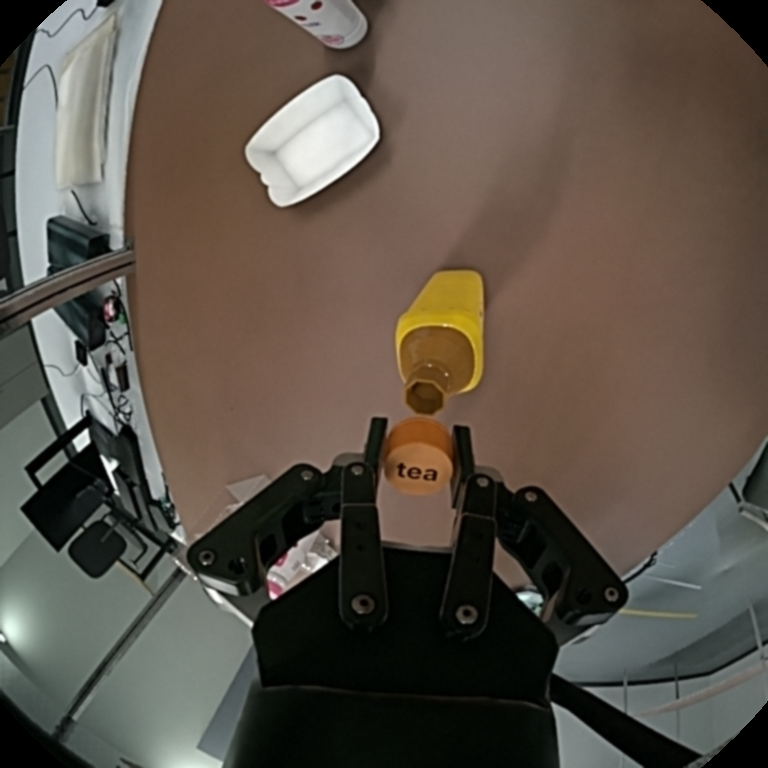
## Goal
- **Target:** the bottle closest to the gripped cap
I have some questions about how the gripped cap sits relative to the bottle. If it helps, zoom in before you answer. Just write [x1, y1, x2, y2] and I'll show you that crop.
[360, 330, 520, 490]
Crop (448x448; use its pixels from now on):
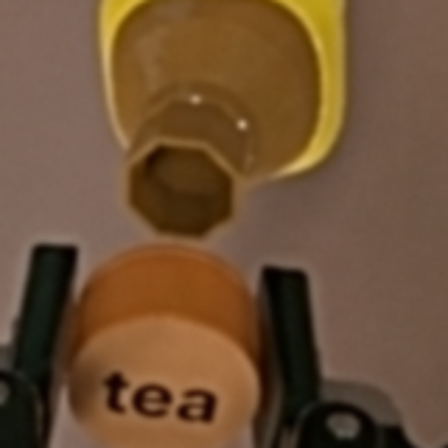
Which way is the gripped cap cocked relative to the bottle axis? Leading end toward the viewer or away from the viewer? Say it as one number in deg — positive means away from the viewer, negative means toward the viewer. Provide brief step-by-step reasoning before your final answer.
Leading end at (166, 315)
20 mm back along its center line: (162, 392)
If it were straight, that would be at (141, 395)
The difference has a component of 7.5 px toward the viewer
At about 4.44 px/mm, that's 7.5 / 4.44 = 1.7 mm
Its back end leans asin(1.7 / 20) = 5° that way, so its leading end points away from the viewer
Answer: 5
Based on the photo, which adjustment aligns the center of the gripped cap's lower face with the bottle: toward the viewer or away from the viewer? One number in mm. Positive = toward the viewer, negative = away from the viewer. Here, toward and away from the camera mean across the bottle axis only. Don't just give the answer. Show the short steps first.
Leading end at (166, 315), bottle at (180, 191)
Gap along the axis ≈ 35.7 mm
Pushed straight on, it lands at (200, 204)
Its miss has a component of 5.9 px away from the viewer
Scale that way ≈ 4.11 px/mm
Offset = 5.9 / 4.11 = 1.4 mm
Answer: 1.4
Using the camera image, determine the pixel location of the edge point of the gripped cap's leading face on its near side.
(189, 242)
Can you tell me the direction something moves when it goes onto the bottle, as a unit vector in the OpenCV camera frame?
[0.28, -0.49, 0.83]
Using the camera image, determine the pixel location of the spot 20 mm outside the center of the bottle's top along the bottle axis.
(161, 248)
